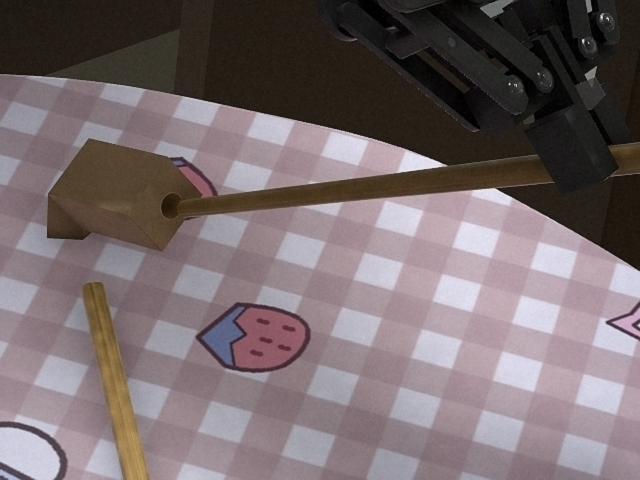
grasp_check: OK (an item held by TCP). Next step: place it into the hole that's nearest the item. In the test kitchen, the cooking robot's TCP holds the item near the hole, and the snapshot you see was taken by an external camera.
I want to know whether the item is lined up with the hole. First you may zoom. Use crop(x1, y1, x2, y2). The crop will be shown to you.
crop(120, 160, 240, 280)
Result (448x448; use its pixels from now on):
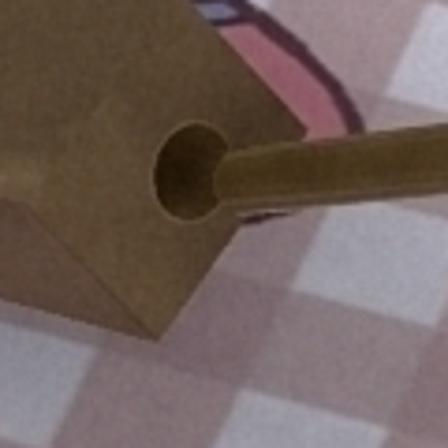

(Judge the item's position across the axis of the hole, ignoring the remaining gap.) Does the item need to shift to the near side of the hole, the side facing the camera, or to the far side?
near
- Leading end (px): (230, 183)
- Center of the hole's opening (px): (192, 172)
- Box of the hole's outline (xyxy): [154, 124, 231, 220]
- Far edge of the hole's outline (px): (229, 181)
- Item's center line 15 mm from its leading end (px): (358, 169)
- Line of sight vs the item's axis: 41°
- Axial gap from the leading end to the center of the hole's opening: 3 mm
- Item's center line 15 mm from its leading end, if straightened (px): (350, 214)
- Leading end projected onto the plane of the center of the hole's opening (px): (210, 178)
